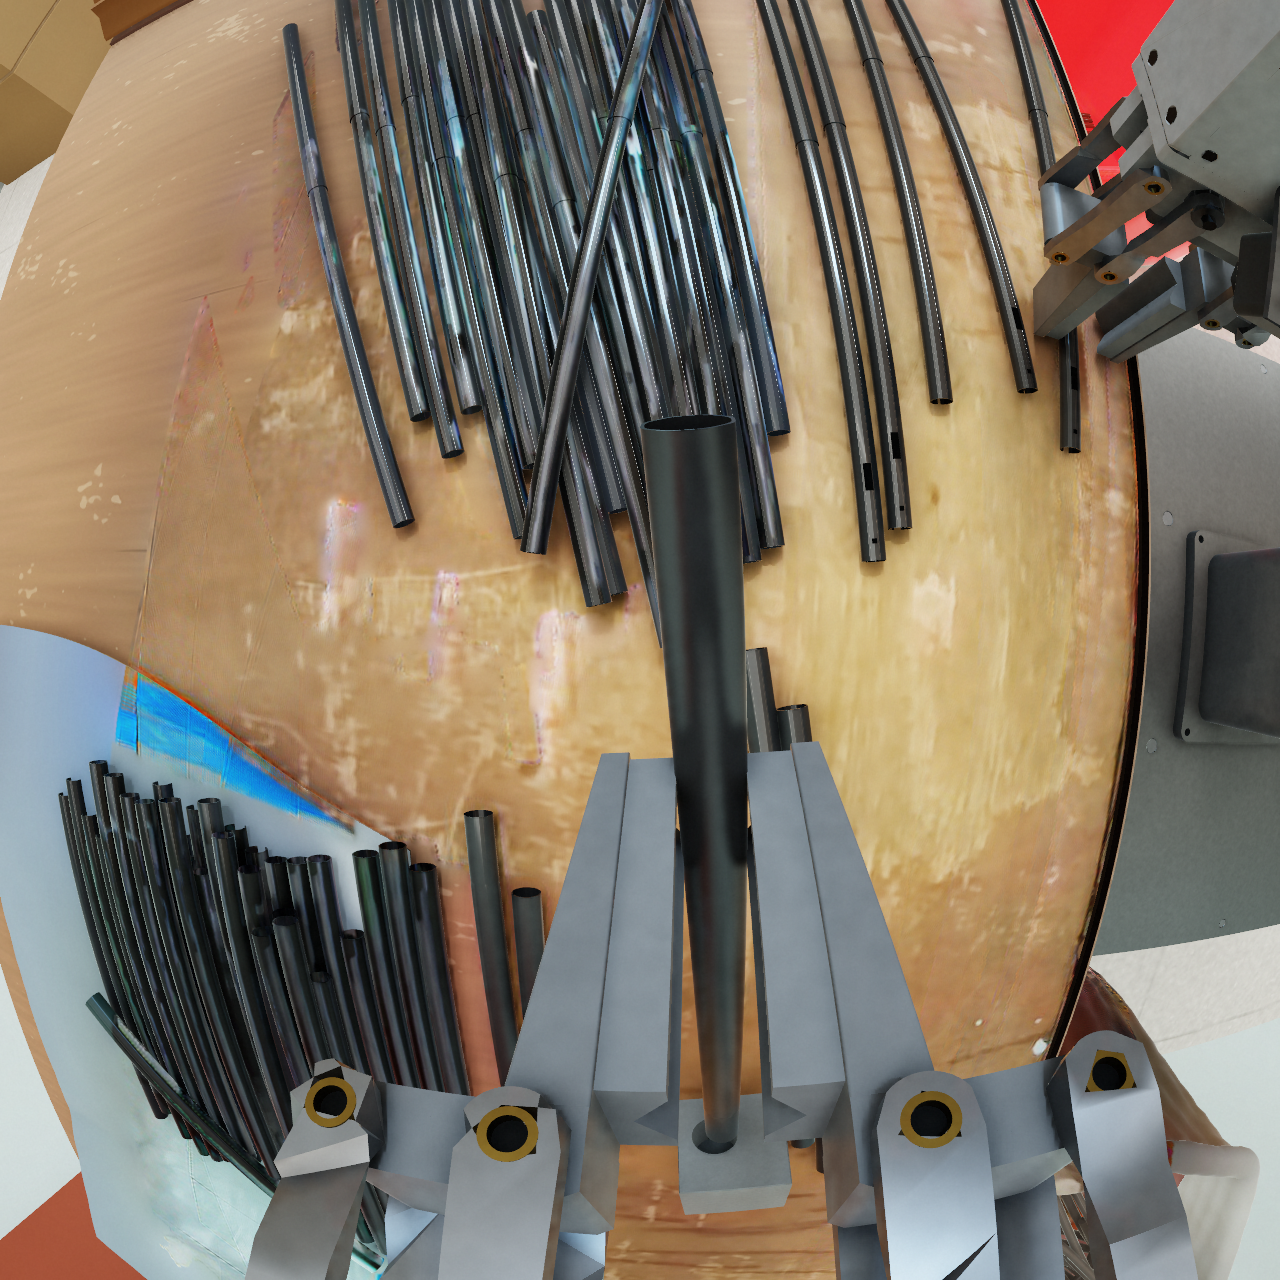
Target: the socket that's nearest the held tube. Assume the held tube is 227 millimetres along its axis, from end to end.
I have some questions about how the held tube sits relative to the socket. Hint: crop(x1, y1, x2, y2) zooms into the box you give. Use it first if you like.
crop(640, 1090, 770, 1220)
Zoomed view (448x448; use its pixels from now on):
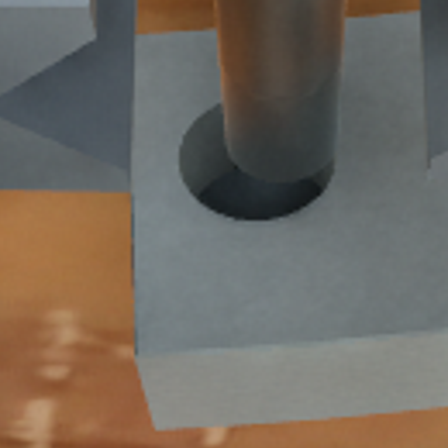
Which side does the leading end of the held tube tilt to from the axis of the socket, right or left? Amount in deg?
0°
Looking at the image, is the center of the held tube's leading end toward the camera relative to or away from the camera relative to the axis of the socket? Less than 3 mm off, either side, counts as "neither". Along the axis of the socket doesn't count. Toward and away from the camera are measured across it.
Toward
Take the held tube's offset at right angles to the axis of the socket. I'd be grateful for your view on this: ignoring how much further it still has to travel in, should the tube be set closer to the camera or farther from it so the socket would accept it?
farther
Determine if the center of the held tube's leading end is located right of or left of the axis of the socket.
Right
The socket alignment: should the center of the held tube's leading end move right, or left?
Left
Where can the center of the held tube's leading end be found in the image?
(282, 139)
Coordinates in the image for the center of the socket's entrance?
(257, 157)
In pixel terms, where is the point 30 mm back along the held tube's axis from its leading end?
(281, 45)
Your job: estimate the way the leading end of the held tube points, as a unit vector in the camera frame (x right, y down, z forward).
[0.10, 0.87, 0.48]
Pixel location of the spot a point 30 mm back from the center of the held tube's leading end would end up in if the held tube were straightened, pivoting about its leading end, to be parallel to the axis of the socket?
(279, 42)
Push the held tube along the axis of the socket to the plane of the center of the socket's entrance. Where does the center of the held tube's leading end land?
(283, 187)
